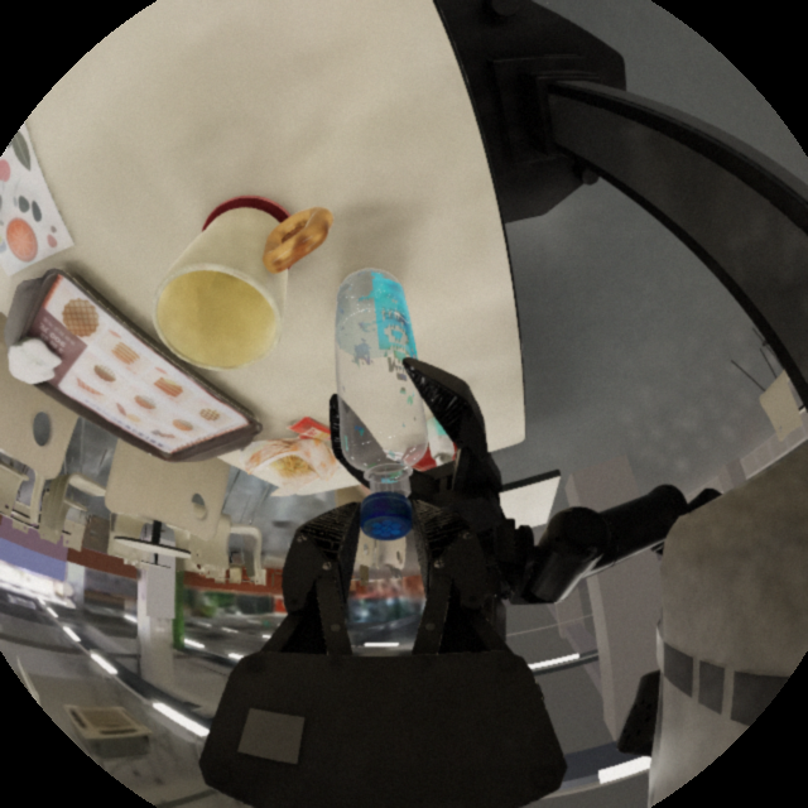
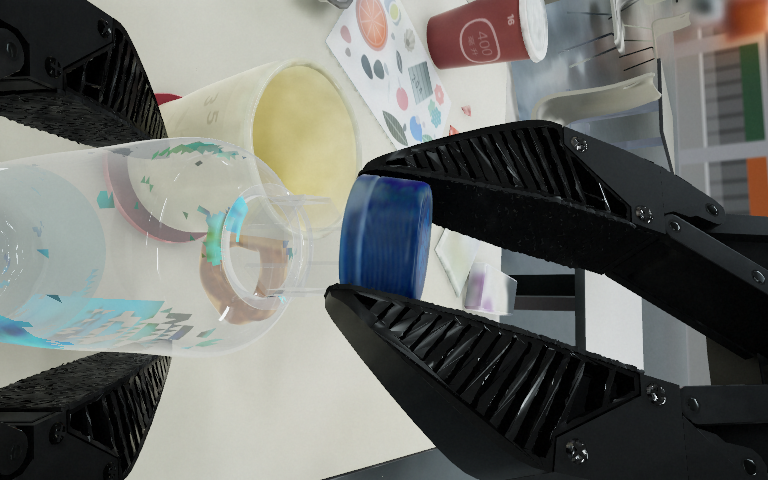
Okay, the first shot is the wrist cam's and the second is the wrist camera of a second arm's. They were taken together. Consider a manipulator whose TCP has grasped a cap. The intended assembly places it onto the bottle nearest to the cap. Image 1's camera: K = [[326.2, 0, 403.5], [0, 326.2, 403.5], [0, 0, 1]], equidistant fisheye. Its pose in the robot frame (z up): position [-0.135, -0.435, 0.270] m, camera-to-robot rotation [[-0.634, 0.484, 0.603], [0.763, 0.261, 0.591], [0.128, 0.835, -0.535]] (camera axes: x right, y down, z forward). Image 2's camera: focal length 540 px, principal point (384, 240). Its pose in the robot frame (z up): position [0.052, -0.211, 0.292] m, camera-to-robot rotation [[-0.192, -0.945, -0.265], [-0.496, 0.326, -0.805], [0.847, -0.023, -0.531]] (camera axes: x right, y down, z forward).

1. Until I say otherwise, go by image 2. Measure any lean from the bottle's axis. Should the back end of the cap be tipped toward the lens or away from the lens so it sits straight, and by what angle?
Toward the lens, 22°

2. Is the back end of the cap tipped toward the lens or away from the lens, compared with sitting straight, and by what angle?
Away from the lens, 22°

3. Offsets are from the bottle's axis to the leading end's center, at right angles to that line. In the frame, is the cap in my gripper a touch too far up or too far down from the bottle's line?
up

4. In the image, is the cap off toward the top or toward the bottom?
Top

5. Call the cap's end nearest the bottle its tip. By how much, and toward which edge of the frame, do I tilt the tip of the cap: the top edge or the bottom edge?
8° toward the bottom edge

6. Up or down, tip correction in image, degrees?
Down 8°

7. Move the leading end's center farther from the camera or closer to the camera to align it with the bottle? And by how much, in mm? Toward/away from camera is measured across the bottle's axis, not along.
Closer, 4.9 mm

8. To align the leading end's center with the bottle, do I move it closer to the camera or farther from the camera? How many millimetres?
Closer, 4.9 mm
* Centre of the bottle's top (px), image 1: (390, 495)
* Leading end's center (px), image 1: (386, 506)
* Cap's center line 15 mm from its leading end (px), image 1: (386, 526)
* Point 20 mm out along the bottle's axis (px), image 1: (394, 526)
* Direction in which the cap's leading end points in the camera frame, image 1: [-0.04, -0.57, 0.82]
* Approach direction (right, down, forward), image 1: [-0.13, -0.83, 0.54]
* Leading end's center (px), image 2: (356, 239)
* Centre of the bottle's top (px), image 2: (318, 245)
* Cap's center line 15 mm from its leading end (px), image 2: (417, 245)
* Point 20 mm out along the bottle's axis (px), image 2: (389, 243)
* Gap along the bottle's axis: 7.8 mm
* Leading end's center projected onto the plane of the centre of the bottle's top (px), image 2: (330, 239)
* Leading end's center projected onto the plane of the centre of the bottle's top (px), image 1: (384, 494)

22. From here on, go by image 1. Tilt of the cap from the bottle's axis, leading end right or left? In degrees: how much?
Right, 5°
